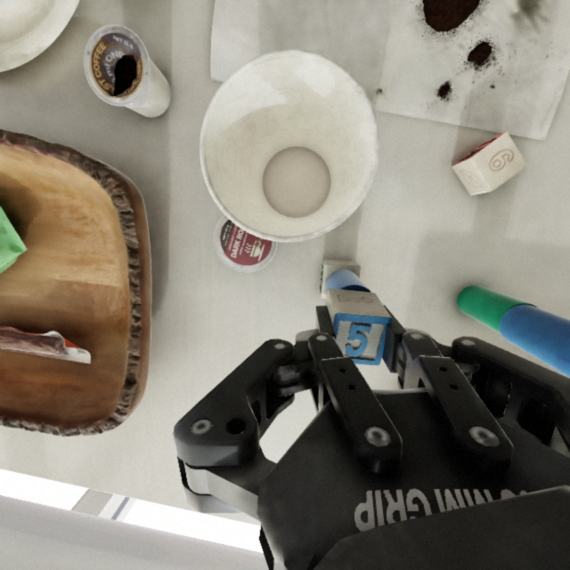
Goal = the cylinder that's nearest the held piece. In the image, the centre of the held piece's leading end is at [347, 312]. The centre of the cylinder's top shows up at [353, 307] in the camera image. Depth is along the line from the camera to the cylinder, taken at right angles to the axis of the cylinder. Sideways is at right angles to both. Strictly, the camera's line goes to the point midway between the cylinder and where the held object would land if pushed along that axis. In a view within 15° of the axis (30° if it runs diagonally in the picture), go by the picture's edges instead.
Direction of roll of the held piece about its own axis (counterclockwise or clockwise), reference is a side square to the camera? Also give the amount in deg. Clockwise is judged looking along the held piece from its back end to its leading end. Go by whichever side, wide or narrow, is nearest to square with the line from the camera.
Clockwise, 28.8°
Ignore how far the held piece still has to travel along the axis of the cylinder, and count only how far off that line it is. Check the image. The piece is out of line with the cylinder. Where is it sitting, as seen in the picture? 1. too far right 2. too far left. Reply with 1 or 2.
2
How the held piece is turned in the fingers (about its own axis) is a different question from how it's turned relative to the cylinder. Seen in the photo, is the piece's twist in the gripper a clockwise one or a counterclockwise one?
It's a clockwise twist.
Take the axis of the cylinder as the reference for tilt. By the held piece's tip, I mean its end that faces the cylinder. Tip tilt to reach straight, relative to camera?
10.8° away from the camera.
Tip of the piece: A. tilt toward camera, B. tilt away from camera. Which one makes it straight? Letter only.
B
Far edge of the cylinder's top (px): [363, 327]
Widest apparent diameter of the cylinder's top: 47 px
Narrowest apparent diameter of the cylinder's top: 44 px
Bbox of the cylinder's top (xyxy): [330, 285, 377, 329]
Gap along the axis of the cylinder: 5.2 mm
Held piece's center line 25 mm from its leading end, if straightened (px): [354, 327]
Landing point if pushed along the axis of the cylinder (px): [346, 310]
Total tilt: 10.9°
